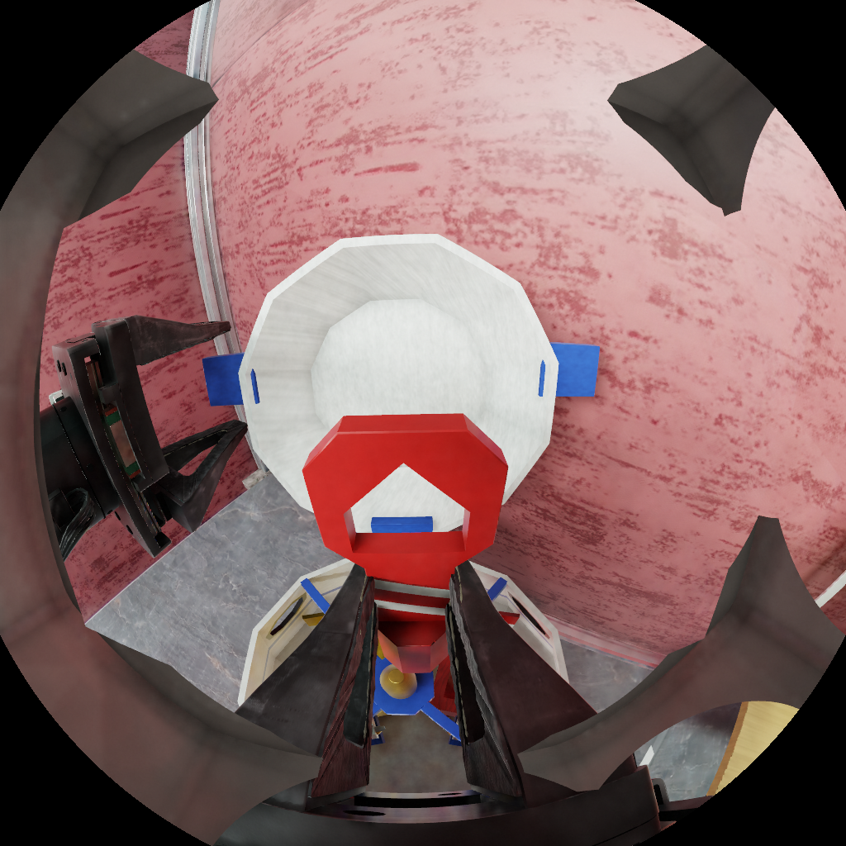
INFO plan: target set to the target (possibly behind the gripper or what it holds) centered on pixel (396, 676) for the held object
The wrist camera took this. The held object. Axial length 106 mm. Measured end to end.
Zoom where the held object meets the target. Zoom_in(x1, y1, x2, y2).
zoom_in(350, 600, 470, 720)
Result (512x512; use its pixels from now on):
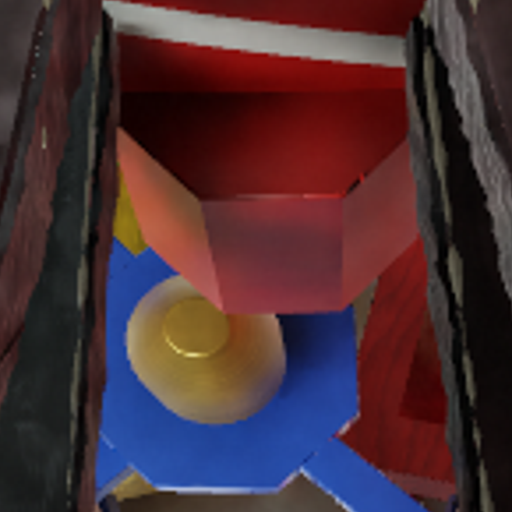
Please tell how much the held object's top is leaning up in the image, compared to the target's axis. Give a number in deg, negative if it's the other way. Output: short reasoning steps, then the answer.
Lower end at x=280, y=195
30 mm back along its center line: x=270, y=65
If it were straight, that would be at x=268, y=101
The difference has a component of 36.8 px up in the image
At about 11.07 px/mm, that's 36.8 / 11.07 = 3.3 mm
Its top leans asin(3.3 / 30) = 6° that way, so its lower end points down in the image
Answer: +6
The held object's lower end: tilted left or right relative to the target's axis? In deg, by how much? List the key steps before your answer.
Lower end at x=280, y=195
30 mm back along its center line: x=270, y=65
If it were straight, that would be at x=268, y=101
The difference has a component of 1.6 px right
At about 12.5 px/mm, that's 1.6 / 12.5 = 0.1 mm
Its top leans asin(0.1 / 30) = 0° that way
Answer: 0°
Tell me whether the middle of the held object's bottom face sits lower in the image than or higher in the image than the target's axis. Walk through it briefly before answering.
Lower end at x=280, y=195, target at x=196, y=327
Gap along the axis ≈ 16.1 mm
Pushed straight on, it lands at x=285, y=231
Its miss has a component of 97.0 px up in the image
Scale that way ≈ 8.48 px/mm
Offset = 97.0 / 8.48 = 11.4 mm
Answer: higher
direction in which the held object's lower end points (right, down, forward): [0.01, 0.87, 0.49]
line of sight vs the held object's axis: 22°
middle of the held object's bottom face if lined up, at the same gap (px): x=182, y=300
